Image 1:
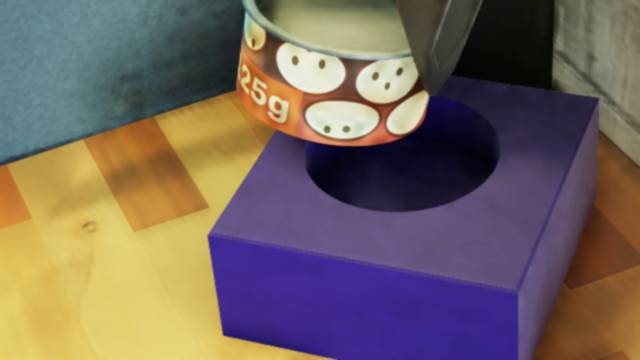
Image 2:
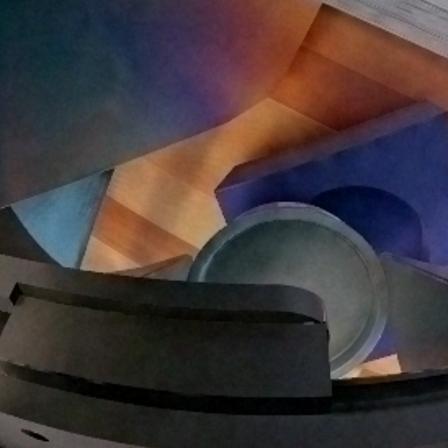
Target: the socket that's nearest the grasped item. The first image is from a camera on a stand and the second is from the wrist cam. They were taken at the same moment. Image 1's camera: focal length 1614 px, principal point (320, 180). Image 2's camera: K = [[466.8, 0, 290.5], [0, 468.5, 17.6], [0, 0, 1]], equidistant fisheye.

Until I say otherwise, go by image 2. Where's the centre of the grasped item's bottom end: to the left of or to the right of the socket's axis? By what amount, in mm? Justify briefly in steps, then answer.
Leading end at (286, 278), socket at (353, 258)
Gap along the axis ≈ 12.9 mm
Pushed straight in, it lands at (289, 264)
Its miss has a component of 62.7 px to the left
Scale that way ≈ 2.47 px/mm
Offset = 62.7 / 2.47 = 25.4 mm
=> 25.4 mm left

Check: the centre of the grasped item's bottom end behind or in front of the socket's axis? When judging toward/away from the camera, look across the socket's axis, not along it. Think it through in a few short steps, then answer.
Image 2: leading end at (286, 278), socket at (353, 258)
Image 1: leading end at (331, 96), socket at (401, 149)
Let g be the gap along the axis, d the offset away from image 2's camera, and s the offset to the right in image 2
s ≈ -25.4 mm
In image 2 it looks 6.3 mm out along the axis: 0.44 g + 0.89 d + 0.13 s = 6.3
In image 1 it looks 18.7 mm out along the axis: 0.8 g - 0.44 d - 0.41 s = 18.7
Solving: g = 12.8 mm, d = 4.5 mm
=> Behind

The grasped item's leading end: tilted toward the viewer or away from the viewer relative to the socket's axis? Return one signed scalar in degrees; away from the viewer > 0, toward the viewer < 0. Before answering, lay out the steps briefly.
If it were straight, the grasped item would be seen about 29° from end-on
It's seen about 16° from end-on
Its rear end leans 29 - 16 = 13° toward the viewer, so its leading end points away from the viewer
=> 13

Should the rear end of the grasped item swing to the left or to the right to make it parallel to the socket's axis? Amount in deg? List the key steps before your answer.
Leading end at (286, 278)
10 mm back along its center line: (286, 286)
If it were straight, that would be at (284, 291)
The difference has a component of 2.5 px to the right
At about 2.76 px/mm, that's 2.5 / 2.76 = 0.9 mm
Its rear end leans asin(0.9 / 10) = 5° that way, so its leading end points to the left
=> 5° left
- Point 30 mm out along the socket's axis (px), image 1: (397, 72)
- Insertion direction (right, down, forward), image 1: [0.08, 0.79, 0.61]
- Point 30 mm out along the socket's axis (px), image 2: (355, 294)
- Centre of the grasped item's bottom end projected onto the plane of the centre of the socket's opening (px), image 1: (334, 128)

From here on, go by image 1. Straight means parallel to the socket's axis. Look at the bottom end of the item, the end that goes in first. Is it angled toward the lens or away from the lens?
toward

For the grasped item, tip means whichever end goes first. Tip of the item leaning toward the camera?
Yes

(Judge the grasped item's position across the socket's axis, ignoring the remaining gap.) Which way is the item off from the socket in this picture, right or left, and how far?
Left, 21.3 mm
